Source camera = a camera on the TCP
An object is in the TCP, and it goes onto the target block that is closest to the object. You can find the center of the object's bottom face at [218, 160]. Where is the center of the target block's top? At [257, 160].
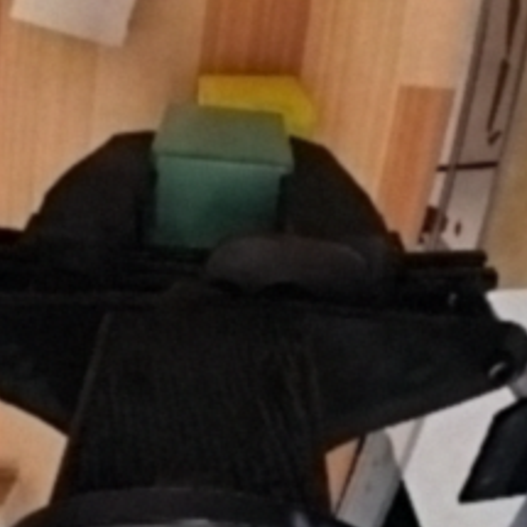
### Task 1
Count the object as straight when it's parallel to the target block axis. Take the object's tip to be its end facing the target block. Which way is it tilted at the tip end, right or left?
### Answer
right

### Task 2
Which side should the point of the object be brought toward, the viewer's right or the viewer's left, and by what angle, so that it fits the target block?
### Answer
The viewer's left, 5°

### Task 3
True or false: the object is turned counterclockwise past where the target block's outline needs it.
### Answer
False

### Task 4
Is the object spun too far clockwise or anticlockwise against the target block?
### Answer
clockwise

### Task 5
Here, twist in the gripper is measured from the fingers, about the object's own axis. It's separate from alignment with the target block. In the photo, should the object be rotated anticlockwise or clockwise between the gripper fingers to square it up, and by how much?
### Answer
It should be rotated 3° anticlockwise between the fingers.

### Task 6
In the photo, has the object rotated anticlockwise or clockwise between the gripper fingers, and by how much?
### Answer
It has rotated 3° clockwise between the fingers.

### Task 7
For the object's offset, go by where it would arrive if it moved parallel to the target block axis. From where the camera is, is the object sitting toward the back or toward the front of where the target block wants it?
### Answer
front

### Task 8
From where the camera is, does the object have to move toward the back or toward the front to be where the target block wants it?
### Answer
back
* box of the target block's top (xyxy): [198, 107, 316, 209]
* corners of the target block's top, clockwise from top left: [202, 107], [316, 108], [308, 209], [198, 209]
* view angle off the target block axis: 24 deg
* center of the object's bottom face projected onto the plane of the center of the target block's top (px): [216, 144]
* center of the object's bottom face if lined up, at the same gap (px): [261, 176]
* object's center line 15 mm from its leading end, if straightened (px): [222, 186]
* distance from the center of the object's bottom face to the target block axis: 11 mm
